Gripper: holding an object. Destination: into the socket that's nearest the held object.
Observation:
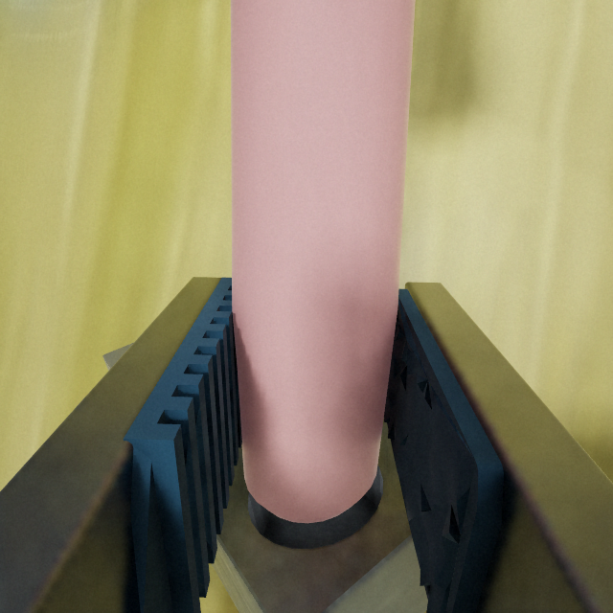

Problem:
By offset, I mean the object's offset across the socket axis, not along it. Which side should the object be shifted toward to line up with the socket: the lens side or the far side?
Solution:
the far side
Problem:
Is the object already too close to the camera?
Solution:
Yes
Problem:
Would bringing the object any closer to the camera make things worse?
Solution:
Yes
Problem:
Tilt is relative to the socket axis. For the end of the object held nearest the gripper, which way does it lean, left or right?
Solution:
right
